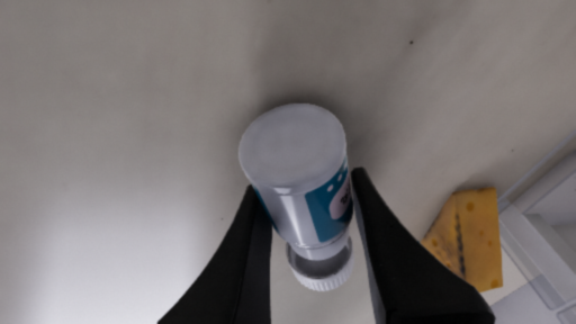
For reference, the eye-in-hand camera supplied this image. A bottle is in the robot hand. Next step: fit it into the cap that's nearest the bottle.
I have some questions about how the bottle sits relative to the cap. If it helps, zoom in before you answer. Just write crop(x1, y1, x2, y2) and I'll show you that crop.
crop(150, 64, 410, 324)
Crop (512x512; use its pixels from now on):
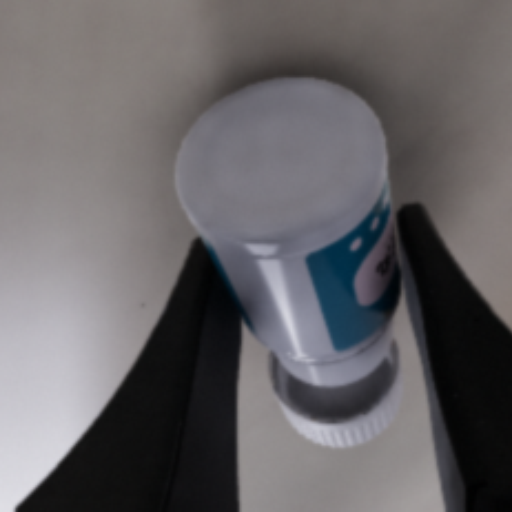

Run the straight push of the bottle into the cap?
No. Move the bottle 2.2 mm left. Then slide it straight in.

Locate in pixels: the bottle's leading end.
(331, 327)

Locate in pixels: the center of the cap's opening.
(332, 358)

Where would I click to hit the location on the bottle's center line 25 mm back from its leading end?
(315, 275)

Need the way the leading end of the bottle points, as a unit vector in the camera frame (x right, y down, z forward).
[0.21, 0.61, 0.76]

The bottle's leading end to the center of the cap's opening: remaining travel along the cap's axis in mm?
17.0 mm

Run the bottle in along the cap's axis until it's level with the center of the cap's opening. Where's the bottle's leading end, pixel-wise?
(340, 356)
